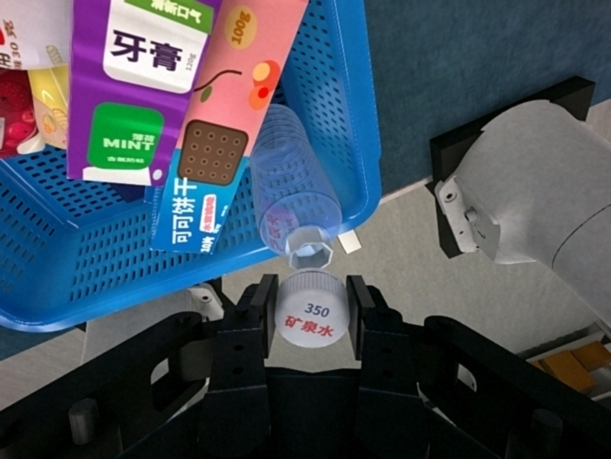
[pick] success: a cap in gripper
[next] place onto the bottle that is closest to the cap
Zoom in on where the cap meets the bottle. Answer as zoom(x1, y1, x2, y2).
zoom(170, 190, 390, 410)
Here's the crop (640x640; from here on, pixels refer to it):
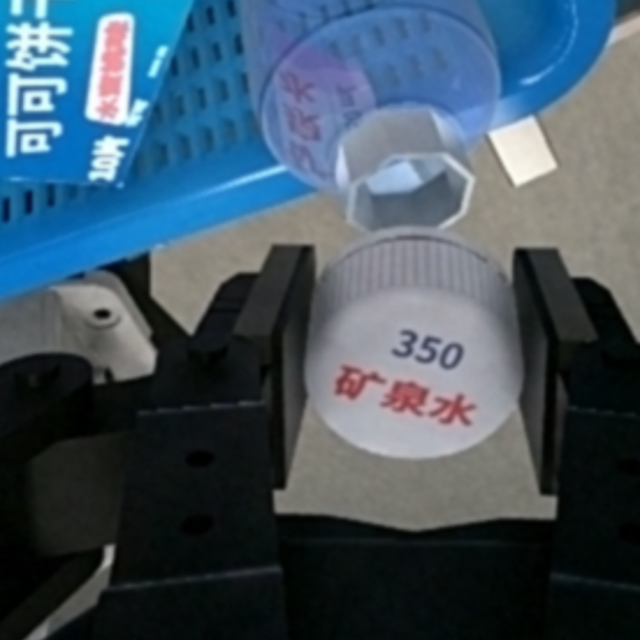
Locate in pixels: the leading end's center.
(413, 309)
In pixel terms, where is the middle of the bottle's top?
(410, 199)
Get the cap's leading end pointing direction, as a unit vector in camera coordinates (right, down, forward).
[0.01, -0.45, 0.89]
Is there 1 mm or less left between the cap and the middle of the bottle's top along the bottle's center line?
No
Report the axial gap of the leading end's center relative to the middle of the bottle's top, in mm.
36.9 mm
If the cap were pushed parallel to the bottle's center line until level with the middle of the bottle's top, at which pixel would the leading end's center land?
(371, 155)
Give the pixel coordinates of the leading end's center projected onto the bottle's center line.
(456, 351)
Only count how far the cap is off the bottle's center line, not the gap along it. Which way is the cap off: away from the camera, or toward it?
toward
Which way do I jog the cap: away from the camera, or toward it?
away
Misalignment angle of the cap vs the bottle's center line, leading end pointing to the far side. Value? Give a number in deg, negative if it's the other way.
17
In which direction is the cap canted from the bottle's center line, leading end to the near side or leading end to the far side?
Far side
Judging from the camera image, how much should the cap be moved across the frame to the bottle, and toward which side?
5.0 mm toward the right
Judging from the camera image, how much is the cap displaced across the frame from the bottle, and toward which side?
5.0 mm toward the left
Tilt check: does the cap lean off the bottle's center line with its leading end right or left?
Right
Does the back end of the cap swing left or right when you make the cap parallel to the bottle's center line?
Right
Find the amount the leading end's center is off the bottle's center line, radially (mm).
16.1 mm
